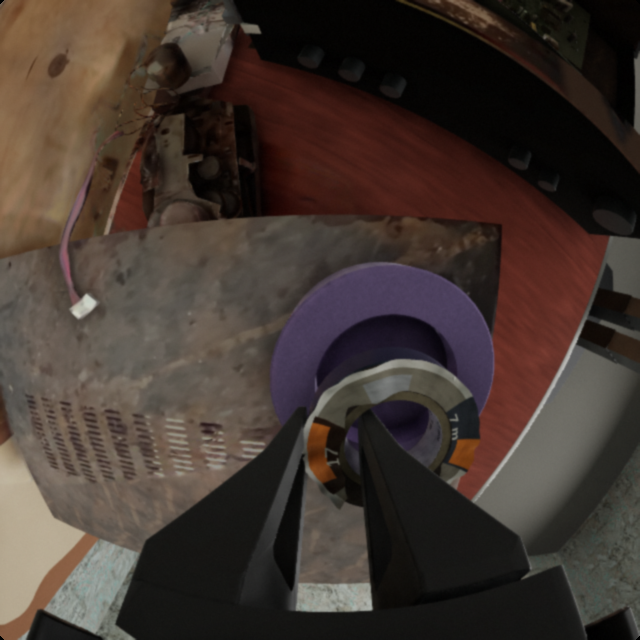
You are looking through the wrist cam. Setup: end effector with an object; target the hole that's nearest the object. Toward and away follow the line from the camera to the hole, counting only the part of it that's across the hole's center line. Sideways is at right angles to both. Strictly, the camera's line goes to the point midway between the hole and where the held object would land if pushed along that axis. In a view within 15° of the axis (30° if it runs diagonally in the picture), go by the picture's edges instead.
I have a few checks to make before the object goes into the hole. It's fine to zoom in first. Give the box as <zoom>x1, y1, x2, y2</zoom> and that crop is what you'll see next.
<zoom>240, 230, 570, 560</zoom>
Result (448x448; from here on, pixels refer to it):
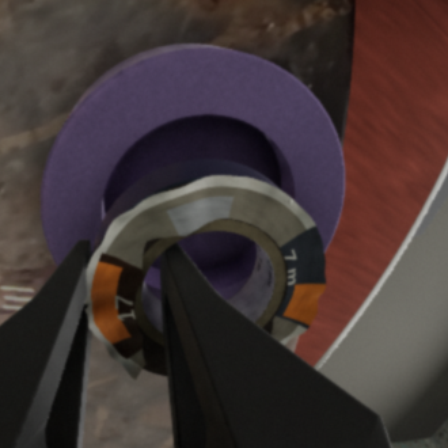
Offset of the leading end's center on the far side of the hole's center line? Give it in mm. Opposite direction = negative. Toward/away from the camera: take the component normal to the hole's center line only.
6.4
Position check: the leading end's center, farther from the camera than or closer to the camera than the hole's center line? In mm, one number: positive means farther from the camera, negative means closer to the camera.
6.4
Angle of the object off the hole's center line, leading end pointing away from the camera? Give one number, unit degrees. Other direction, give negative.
4
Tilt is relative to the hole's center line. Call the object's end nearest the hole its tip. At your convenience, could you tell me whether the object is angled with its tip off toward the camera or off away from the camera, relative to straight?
Away
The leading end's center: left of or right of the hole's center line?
left
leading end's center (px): (199, 260)
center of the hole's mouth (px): (202, 212)
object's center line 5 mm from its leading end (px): (202, 269)
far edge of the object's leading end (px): (226, 336)
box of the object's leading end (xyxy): [93, 158, 298, 343]
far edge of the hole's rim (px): (227, 286)
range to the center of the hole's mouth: 13.4 cm
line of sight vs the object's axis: 29°
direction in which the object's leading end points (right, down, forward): [0.05, -0.15, 0.99]
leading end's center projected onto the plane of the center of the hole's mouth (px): (191, 235)
